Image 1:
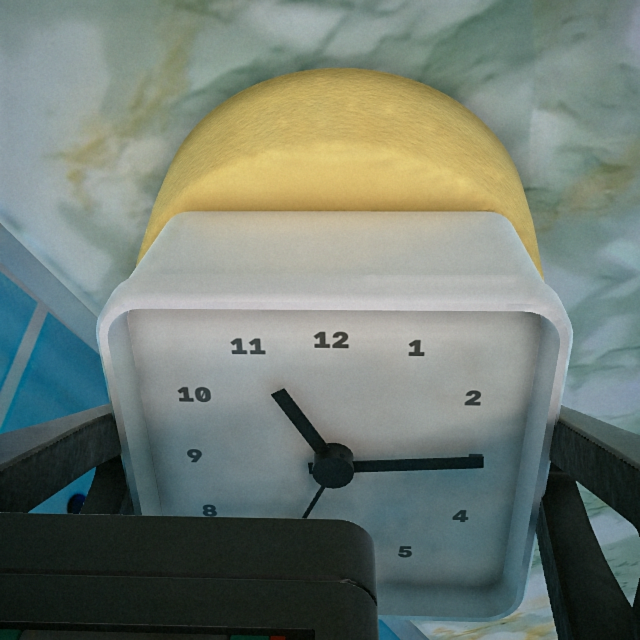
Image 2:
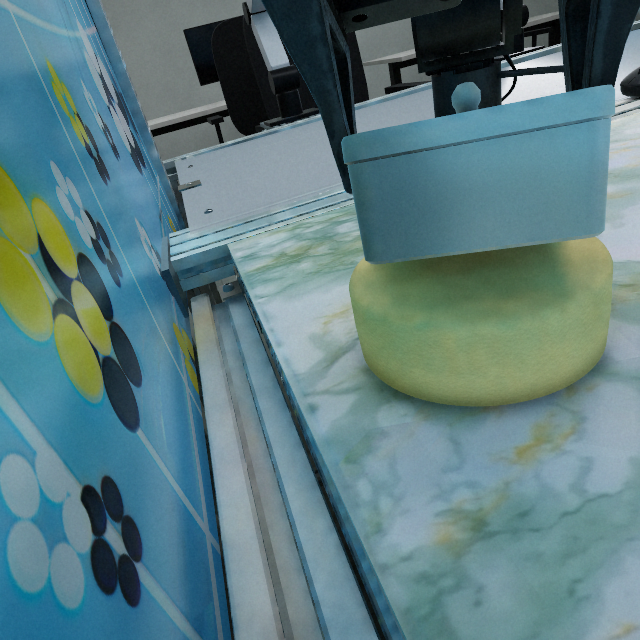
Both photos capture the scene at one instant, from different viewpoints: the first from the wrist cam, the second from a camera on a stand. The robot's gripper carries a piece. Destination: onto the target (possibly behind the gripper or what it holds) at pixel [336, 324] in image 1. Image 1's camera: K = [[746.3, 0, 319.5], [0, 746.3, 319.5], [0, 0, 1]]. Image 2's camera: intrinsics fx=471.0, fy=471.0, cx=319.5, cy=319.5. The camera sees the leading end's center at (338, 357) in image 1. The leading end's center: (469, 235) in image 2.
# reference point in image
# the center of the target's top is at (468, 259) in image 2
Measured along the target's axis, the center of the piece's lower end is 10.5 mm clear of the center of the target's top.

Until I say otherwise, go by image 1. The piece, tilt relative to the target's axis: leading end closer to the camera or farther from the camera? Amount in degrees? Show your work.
If it were straight, the piece would be seen about 48° from end-on
It's seen about 34° from end-on
Its rear end leans 48 - 34 = 14° closer to the camera, so its leading end points farther from the camera
Answer: farther, 14 deg
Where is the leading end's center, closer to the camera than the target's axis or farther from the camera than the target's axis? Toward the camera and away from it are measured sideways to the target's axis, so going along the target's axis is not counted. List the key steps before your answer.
Image 1: leading end at (338, 357), target at (336, 324)
Image 2: leading end at (469, 235), target at (468, 259)
Let g be the gap along the axis, d the offset away from image 1's camera, and s the offset to the right in image 1
s ≈ 0.9 mm
In image 1 it looks 8.0 mm out along the axis: 0.71 g + 0.71 d = 8.0
In image 2 it looks 9.2 mm out along the axis: 0.91 g - 0.42 d + 0.01 s = 9.2
Solving: g = 10.5 mm, d = 0.8 mm
Answer: farther
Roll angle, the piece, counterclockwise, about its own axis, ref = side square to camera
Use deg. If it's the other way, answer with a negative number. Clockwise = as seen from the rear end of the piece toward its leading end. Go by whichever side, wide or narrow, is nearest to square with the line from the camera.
3
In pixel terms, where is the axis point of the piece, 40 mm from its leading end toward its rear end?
(333, 472)
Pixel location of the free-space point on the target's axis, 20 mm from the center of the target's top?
(333, 385)
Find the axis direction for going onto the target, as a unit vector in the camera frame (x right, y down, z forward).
[0.06, -0.70, 0.71]
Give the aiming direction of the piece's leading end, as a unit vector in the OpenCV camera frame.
[0.05, -0.52, 0.86]
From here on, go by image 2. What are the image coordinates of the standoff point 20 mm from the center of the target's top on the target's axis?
(465, 212)
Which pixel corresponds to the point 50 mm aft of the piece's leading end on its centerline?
(459, 101)
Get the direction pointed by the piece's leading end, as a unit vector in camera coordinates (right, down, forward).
[0.16, 0.95, 0.28]
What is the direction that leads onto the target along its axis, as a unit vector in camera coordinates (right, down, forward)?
[0.22, 0.85, 0.48]
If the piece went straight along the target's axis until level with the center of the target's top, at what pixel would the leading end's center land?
(471, 259)
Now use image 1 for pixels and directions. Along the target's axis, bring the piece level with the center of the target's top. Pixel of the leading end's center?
(340, 326)
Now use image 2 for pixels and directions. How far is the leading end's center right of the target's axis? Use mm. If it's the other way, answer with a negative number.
0.9
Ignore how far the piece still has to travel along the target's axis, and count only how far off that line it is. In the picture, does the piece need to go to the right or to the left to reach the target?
It needs to go to the left.
